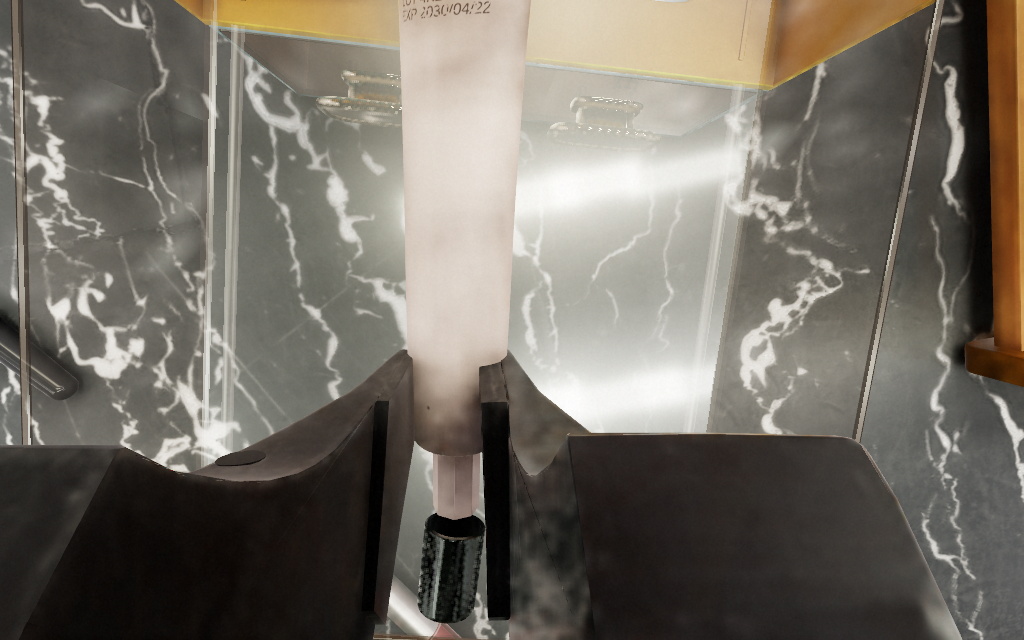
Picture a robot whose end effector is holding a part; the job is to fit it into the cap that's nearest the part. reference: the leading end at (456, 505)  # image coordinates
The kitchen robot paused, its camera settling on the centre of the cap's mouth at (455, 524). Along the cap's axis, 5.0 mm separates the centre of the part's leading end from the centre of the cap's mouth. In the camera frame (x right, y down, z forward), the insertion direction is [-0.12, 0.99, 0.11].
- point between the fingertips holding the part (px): (458, 337)
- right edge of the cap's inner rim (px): (481, 526)
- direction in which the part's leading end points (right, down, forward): [-0.04, 0.95, 0.30]
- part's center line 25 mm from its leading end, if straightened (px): (465, 421)
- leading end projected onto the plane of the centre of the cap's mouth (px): (454, 521)

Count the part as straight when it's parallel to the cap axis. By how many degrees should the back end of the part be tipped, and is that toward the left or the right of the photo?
5°, toward the right.

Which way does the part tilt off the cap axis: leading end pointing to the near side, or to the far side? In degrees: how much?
far side, 11°

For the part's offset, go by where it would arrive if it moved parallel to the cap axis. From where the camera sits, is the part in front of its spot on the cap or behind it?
behind

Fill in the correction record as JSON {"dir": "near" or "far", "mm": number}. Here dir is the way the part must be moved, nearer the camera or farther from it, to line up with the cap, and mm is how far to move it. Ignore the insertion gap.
{"dir": "near", "mm": 2}
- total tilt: 12°
